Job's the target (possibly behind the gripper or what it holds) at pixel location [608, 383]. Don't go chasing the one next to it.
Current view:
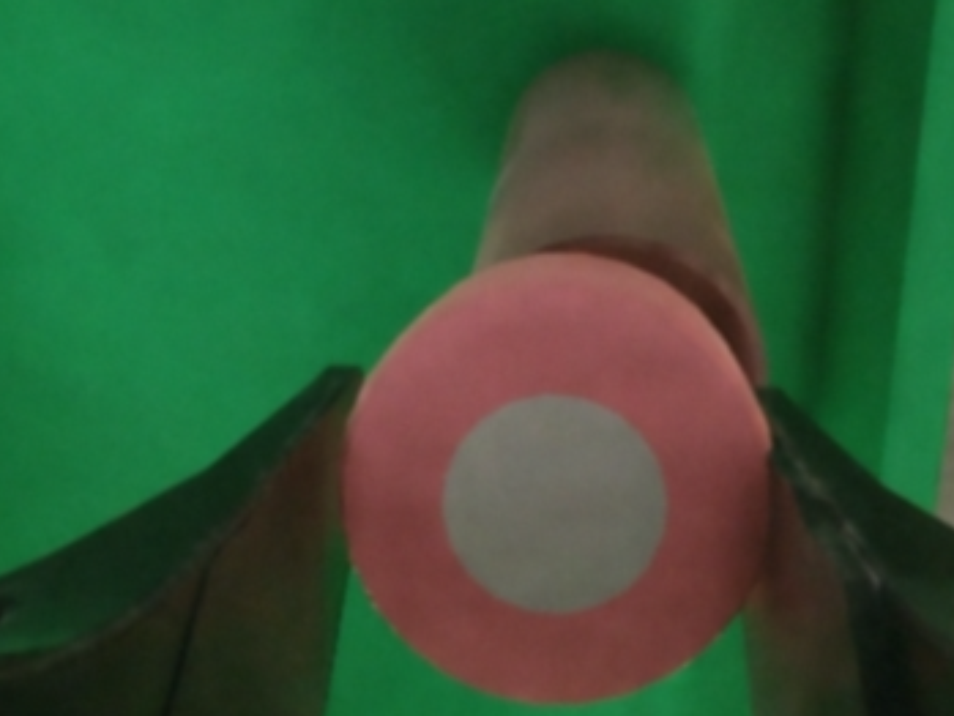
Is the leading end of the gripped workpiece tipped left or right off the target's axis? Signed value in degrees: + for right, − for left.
1

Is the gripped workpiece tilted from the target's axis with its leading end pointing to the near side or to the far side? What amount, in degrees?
Far side, 15°

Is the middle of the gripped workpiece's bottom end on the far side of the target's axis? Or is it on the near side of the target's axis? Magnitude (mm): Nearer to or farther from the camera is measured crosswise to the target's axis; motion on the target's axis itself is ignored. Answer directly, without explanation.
Near side, 1 mm

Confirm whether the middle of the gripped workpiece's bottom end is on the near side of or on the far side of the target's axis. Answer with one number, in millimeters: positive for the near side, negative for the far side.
1

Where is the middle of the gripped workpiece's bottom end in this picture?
(562, 440)

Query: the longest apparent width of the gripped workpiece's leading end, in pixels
378 px

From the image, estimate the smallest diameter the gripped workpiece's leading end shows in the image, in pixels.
366 px

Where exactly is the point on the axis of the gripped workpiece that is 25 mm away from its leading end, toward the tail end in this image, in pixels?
(554, 505)

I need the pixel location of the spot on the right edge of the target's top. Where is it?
(769, 386)

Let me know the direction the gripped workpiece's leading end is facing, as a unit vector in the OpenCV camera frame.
[0.04, -0.10, 0.99]

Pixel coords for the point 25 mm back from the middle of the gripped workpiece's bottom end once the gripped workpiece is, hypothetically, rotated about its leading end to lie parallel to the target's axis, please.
(556, 567)

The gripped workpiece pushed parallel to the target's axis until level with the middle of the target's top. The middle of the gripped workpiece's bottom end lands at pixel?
(566, 378)

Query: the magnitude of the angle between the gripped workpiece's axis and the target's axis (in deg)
15°
